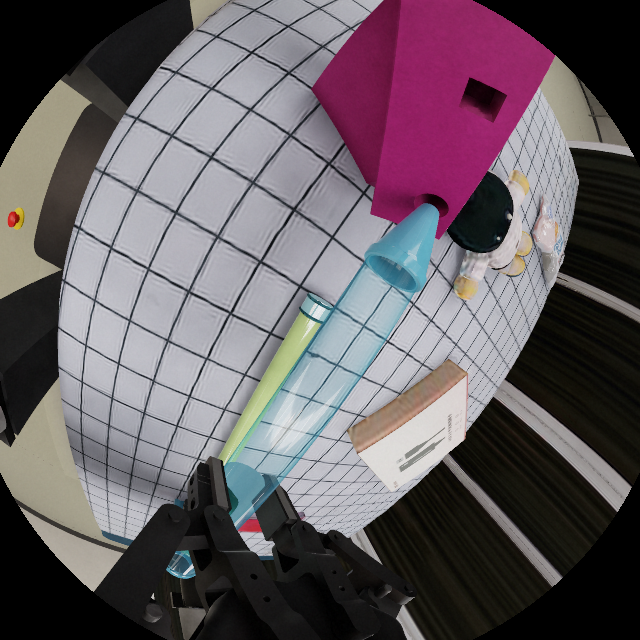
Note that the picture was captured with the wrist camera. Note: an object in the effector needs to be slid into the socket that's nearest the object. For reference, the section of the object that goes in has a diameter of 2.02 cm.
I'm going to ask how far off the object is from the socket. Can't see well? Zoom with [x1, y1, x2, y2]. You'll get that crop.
[330, 170, 500, 340]
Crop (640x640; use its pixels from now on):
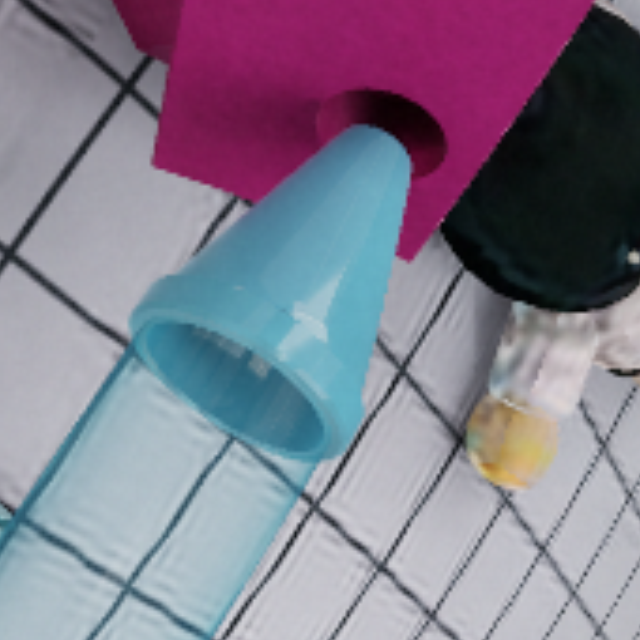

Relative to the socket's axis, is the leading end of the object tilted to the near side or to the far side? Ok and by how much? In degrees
1 degree to the near side

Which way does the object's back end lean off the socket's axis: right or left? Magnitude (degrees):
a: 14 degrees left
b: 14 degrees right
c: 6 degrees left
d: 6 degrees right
a

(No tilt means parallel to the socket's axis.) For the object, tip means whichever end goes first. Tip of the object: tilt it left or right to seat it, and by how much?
Left by 14°

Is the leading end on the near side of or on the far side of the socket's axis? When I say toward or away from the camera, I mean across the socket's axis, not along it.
Near side

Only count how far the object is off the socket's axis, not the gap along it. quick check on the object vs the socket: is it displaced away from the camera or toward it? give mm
toward the camera, 3.8 mm

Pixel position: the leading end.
(378, 150)

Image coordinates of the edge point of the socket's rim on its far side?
(372, 177)

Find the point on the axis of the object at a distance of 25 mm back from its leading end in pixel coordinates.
(307, 269)

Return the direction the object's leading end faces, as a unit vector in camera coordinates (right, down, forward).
[0.56, -0.82, 0.06]

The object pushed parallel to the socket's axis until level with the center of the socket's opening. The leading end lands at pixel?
(384, 120)

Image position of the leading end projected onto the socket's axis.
(374, 166)
